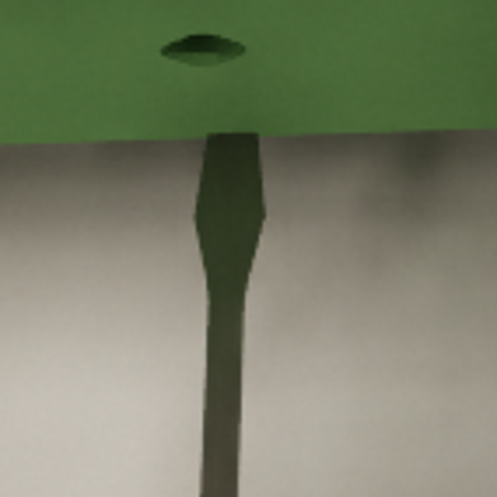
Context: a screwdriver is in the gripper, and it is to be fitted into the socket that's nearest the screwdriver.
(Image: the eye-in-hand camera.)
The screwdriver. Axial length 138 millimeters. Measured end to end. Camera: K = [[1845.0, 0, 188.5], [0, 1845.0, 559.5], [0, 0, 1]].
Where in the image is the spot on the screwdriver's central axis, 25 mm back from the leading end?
(222, 406)
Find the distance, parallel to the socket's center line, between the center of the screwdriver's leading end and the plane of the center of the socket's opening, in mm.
1.9 mm
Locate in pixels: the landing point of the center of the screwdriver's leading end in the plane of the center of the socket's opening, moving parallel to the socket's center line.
(233, 114)
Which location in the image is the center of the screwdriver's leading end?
(232, 134)
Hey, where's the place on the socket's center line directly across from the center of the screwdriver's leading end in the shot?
(202, 70)
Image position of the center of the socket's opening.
(203, 50)
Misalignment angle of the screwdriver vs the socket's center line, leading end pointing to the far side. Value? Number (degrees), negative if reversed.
-1.2
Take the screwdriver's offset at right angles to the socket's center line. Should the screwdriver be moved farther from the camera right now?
No
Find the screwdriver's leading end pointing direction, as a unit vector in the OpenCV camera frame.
[0.04, -0.90, 0.43]
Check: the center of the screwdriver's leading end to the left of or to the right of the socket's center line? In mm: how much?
Right, 2.7 mm
